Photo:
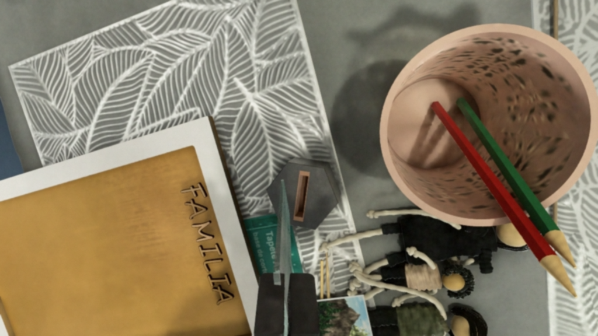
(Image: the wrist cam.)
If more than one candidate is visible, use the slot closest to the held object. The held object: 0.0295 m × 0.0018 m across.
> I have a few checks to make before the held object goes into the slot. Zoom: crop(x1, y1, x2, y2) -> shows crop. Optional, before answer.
crop(200, 140, 330, 270)
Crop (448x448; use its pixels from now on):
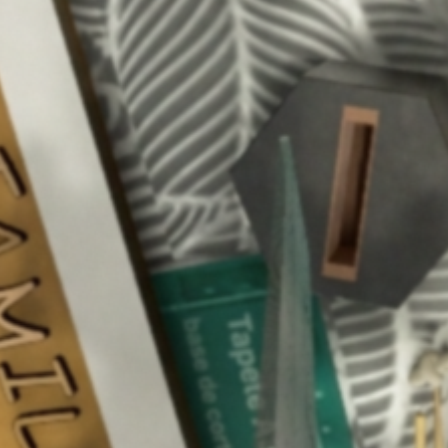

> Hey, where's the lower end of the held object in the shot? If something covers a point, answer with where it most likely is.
(294, 197)

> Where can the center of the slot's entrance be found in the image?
(349, 194)

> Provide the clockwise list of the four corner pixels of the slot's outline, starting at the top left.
(345, 119), (374, 124), (354, 267), (326, 262)

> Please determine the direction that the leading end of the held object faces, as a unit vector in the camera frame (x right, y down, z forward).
[-0.04, -0.13, 0.99]

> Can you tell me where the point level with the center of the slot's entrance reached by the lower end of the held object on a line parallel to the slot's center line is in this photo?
(299, 192)

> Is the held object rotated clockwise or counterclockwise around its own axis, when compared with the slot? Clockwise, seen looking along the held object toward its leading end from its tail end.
counterclockwise

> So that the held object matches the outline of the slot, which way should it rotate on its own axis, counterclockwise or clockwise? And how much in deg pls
clockwise, 17.0°

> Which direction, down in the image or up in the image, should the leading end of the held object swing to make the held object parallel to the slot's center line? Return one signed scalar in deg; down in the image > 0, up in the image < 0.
-1.3

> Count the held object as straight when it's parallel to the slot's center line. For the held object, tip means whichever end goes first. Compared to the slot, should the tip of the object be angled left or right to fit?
Right.

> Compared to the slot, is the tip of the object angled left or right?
Left.
